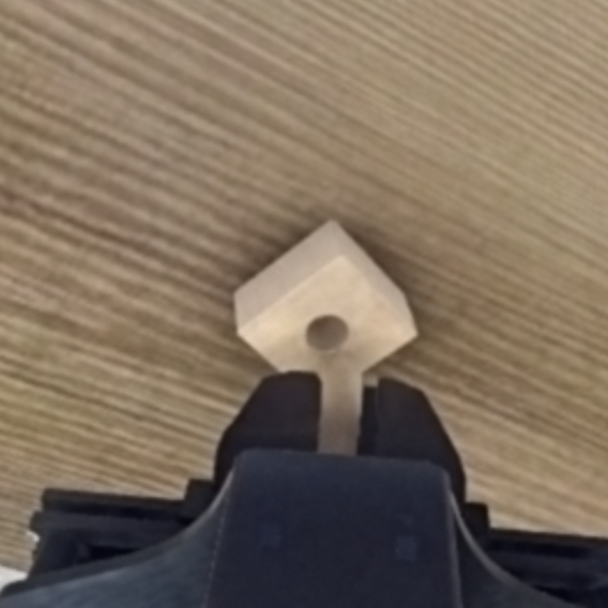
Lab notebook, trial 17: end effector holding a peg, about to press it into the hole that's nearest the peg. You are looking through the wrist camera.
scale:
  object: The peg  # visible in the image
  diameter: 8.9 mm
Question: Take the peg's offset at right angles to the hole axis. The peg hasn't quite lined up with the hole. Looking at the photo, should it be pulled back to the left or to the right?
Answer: It should be pulled back to the left.
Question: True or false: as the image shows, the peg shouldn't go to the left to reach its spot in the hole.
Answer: False
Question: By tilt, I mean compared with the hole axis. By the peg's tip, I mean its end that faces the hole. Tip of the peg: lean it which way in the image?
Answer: Left
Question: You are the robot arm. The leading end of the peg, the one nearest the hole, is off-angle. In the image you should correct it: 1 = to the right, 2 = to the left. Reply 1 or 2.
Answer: 2
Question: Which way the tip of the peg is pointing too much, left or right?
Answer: It points too much to the right.
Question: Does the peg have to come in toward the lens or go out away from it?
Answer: in
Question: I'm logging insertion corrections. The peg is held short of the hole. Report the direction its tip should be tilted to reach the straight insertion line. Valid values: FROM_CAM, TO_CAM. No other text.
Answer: TO_CAM
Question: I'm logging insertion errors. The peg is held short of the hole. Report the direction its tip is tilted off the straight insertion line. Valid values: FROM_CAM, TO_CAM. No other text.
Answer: FROM_CAM
